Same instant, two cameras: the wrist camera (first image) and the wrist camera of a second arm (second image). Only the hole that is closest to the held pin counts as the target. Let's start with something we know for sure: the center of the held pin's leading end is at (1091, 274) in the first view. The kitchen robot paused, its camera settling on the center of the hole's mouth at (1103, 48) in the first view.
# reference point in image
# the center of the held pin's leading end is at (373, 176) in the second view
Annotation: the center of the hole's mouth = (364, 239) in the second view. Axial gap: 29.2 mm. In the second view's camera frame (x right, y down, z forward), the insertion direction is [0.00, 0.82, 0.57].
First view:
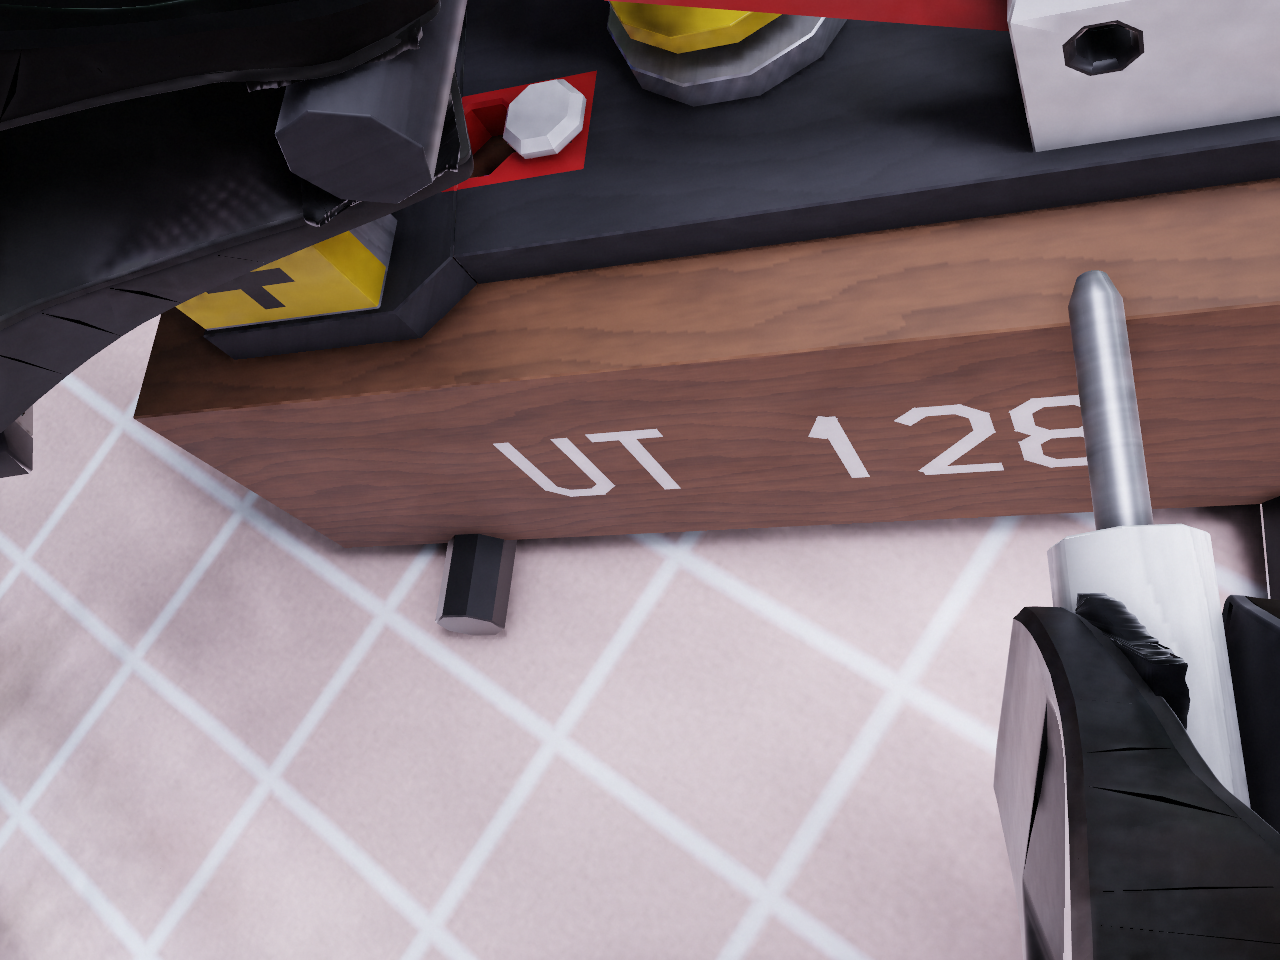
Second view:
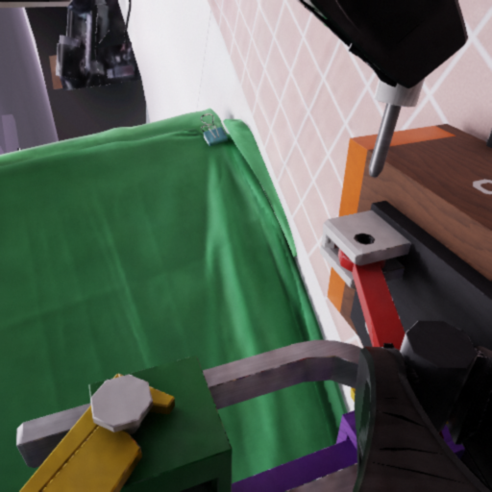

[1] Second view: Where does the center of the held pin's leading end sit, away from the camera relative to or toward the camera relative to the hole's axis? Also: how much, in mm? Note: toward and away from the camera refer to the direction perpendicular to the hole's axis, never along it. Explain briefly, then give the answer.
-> The second view: leading end at (373, 176), hole at (364, 239)
The first view: leading end at (1091, 274), hole at (1103, 48)
Let g be the gap along the axis, d the offset away from the second view's camera, and s the offset to the right in the second view
s ≈ -1.0 mm
In the second view it looks 22.9 mm out along the axis: 0.84 g + 0.54 d = 22.9
In the first view it looks -2.0 mm across the axis (right is positive): 0.81 d - 0.59 s = -2.0
Solving: g = 29.3 mm, d = -3.2 mm
=> toward, 3.2 mm
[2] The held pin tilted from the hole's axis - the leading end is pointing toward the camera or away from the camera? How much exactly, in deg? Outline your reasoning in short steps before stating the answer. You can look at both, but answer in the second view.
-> If it were straight, the held pin would be seen about 65° from end-on
It's seen about 75° from end-on
Its rear end leans 75 - 65 = 10° away from the camera, so its leading end points toward the camera
=> toward, 10°
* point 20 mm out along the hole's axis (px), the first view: (1110, 207)
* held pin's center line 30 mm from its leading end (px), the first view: (1131, 581)
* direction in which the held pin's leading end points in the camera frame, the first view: [-0.03, -0.97, 0.25]
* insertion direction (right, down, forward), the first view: [0.10, -0.92, 0.38]
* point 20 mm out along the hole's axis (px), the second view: (372, 195)
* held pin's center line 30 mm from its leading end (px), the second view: (398, 90)
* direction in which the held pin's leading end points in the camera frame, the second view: [-0.14, 0.88, 0.46]
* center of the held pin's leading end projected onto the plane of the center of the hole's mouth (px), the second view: (361, 242)
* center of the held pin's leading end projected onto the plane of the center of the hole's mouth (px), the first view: (1082, 34)
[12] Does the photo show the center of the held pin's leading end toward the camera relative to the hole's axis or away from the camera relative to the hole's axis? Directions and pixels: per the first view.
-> toward
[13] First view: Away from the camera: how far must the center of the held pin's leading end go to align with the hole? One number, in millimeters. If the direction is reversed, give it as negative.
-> 2.7
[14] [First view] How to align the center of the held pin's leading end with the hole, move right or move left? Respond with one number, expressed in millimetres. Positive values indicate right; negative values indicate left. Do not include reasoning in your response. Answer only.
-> 2.0
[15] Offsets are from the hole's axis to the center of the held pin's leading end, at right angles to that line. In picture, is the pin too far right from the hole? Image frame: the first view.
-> No
